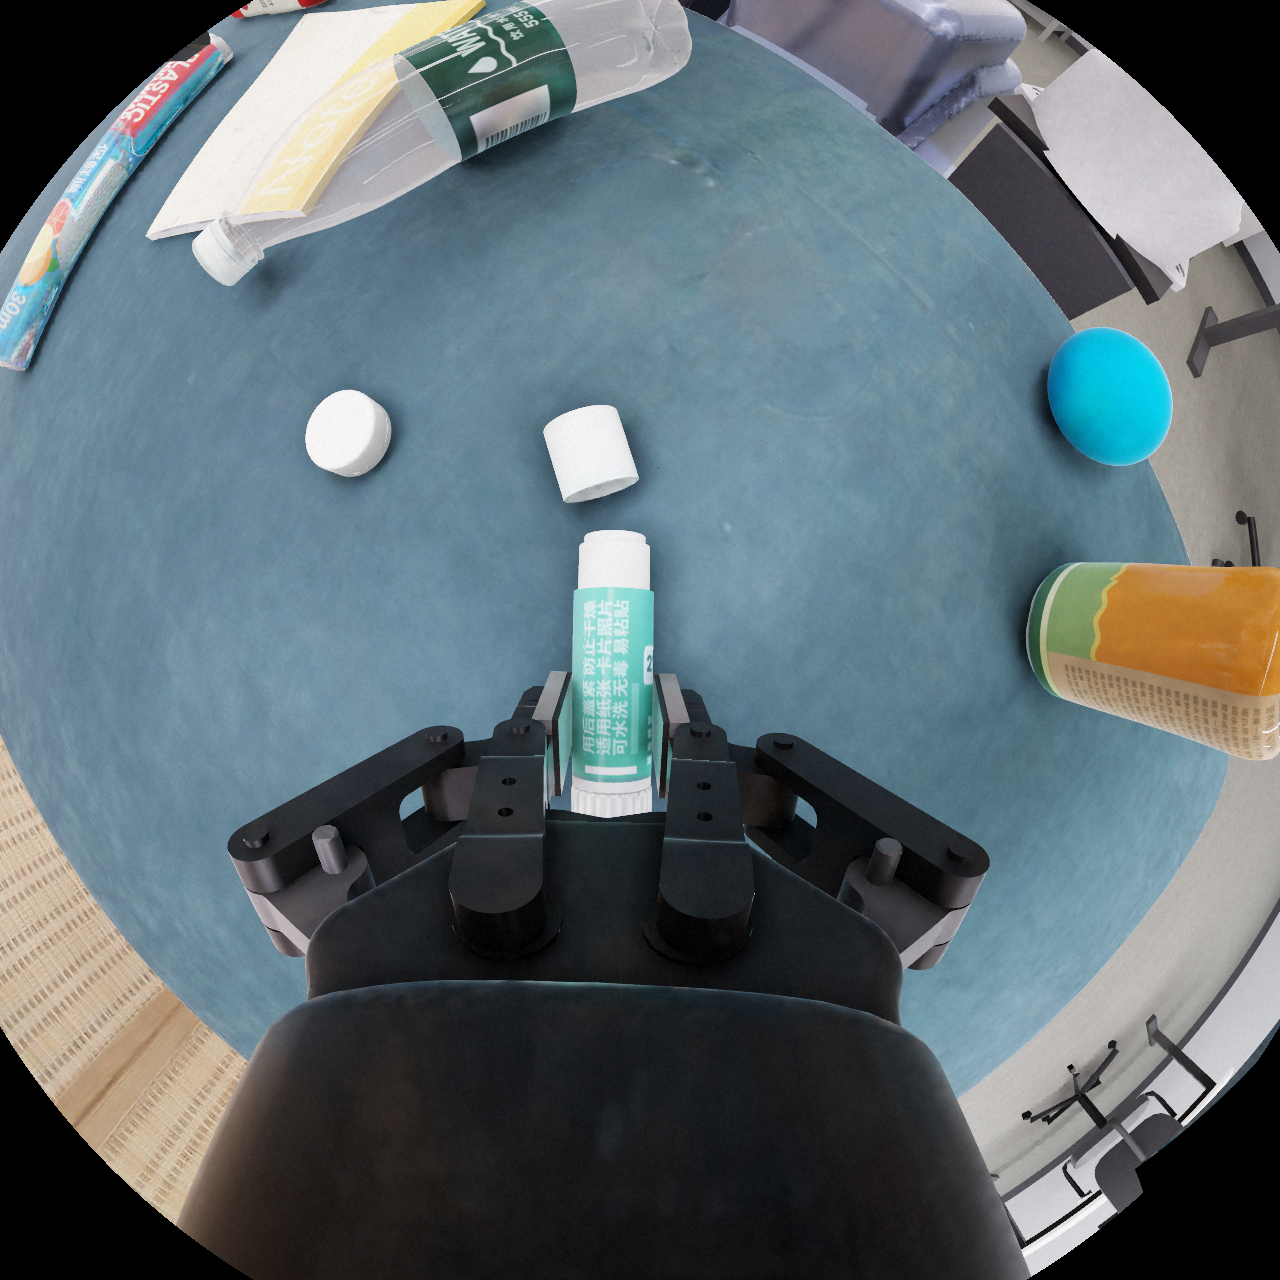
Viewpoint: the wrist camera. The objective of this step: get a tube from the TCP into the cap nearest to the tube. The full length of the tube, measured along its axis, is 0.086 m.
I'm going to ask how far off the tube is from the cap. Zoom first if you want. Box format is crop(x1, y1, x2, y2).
crop(450, 410, 840, 800)
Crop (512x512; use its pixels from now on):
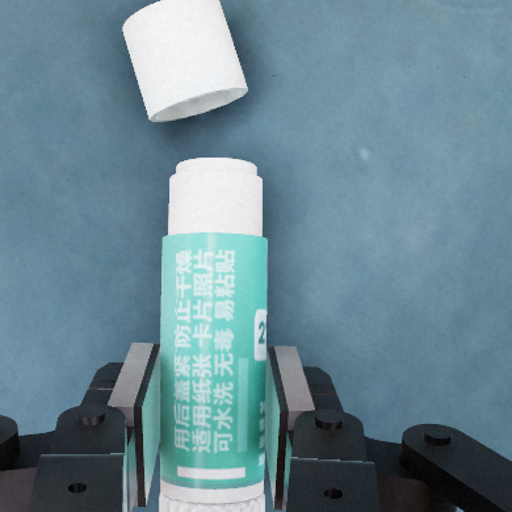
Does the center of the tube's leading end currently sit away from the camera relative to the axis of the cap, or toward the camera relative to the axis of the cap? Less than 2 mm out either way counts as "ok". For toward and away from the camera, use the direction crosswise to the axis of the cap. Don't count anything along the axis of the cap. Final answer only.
toward
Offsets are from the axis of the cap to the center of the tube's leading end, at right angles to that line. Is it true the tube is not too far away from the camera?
Yes
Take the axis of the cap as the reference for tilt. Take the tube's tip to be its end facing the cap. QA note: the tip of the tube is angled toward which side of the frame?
Right
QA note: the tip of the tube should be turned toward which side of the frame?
Left
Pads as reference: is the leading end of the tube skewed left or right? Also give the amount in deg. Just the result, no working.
0°
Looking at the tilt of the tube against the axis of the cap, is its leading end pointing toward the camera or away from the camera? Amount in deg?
9° away
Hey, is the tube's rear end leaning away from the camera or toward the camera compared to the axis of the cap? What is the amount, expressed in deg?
9° toward
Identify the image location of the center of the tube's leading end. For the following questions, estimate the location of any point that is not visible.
[216, 166]
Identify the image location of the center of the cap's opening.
[199, 105]
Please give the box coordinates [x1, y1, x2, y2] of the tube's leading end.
[176, 157, 256, 175]
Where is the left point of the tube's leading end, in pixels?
[176, 166]
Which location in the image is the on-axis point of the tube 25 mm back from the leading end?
[214, 274]
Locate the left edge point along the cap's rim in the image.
[156, 118]
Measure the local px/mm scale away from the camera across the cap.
0.7
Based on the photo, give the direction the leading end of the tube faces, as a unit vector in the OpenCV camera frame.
[0.01, -1.00, 0.03]
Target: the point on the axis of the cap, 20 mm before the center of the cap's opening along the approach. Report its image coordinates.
[223, 182]
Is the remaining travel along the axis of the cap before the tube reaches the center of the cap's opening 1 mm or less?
no
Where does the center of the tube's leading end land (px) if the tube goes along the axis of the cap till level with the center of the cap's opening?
[196, 100]
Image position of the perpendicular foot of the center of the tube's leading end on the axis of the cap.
[218, 168]
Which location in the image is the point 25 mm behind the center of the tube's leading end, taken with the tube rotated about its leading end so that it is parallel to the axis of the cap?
[248, 269]
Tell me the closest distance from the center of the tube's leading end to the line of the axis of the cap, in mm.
7
